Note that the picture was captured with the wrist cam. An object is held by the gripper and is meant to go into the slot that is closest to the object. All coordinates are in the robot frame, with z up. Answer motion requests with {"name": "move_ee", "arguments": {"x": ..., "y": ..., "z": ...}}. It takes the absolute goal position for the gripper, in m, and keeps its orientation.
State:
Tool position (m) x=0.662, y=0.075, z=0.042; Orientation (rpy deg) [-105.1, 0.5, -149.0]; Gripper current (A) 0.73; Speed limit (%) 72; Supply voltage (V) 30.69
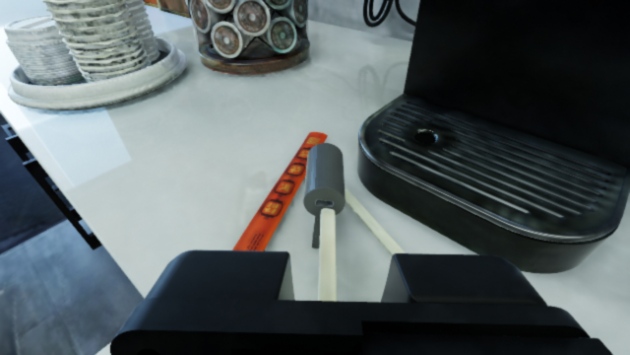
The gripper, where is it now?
x=0.662, y=0.075, z=0.042

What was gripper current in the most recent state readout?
0.73 A
